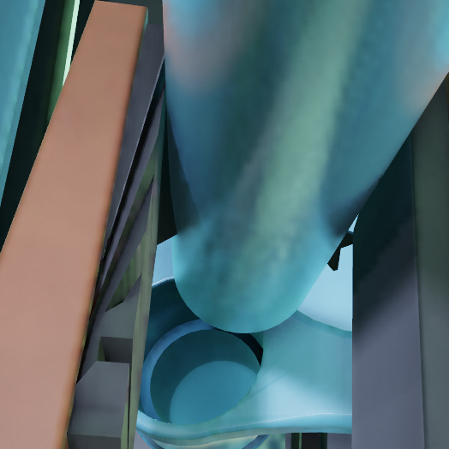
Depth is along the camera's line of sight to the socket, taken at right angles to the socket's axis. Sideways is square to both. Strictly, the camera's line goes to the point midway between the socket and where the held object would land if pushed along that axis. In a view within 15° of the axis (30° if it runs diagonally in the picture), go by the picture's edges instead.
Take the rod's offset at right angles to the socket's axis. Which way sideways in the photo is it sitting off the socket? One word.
right

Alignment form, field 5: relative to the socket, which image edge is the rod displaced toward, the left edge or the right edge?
Right edge

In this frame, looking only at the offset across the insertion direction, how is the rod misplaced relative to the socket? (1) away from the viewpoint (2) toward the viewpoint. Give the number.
1

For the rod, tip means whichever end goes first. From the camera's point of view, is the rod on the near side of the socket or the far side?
The far side.

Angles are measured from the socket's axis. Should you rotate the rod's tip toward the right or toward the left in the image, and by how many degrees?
Toward the right, 7.3°

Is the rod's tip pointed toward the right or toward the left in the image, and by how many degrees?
Toward the left, 7.3°

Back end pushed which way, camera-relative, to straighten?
Away from the camera.

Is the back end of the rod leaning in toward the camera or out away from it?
toward
